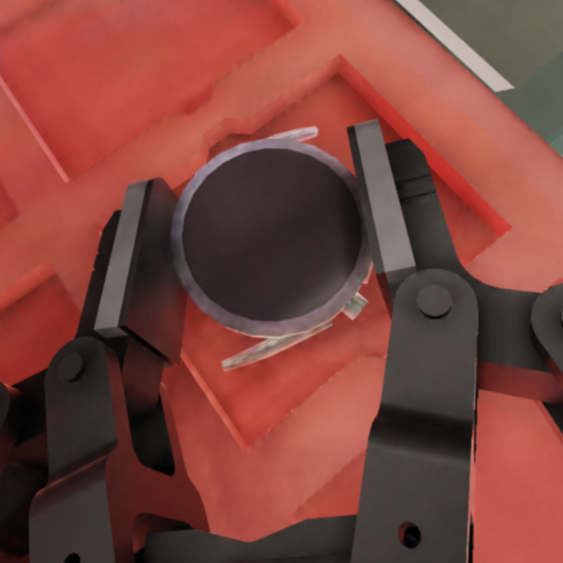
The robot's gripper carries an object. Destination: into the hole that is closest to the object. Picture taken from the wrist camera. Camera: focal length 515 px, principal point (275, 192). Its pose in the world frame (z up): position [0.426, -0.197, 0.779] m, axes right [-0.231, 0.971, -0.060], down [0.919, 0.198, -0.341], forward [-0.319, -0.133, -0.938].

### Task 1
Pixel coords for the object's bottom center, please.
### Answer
(274, 241)

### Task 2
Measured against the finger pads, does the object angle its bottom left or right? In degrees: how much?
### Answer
left, 13°

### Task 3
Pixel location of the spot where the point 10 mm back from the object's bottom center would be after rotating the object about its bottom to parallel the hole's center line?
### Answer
(271, 230)

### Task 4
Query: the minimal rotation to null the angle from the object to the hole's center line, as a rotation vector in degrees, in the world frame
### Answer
[0, 1, 0]

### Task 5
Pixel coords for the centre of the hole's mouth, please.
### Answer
(298, 226)

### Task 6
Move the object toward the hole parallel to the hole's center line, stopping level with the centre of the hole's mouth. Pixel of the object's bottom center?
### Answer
(278, 257)

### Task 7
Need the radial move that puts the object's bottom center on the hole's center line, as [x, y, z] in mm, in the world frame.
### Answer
[-9.8, 3.4, 0.0]

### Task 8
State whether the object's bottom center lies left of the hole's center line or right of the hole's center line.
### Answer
left

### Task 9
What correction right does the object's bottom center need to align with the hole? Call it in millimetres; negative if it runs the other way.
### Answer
5.6

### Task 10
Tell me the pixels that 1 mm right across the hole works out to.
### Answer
3.6

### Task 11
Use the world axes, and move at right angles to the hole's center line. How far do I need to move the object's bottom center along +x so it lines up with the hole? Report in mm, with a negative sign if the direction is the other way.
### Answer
-9.8

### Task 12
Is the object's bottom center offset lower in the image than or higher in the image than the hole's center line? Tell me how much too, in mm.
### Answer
lower, 8.7 mm

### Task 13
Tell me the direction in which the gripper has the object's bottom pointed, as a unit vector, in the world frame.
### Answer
[0.01, 0.00, -1.00]

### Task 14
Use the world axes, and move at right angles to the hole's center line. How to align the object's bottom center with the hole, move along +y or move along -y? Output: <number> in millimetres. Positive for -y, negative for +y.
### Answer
-3.4

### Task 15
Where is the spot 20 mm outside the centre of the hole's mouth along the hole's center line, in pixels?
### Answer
(296, 203)

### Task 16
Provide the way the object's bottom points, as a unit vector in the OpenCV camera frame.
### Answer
[0.06, 0.35, 0.93]

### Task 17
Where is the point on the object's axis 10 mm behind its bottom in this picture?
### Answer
(271, 230)
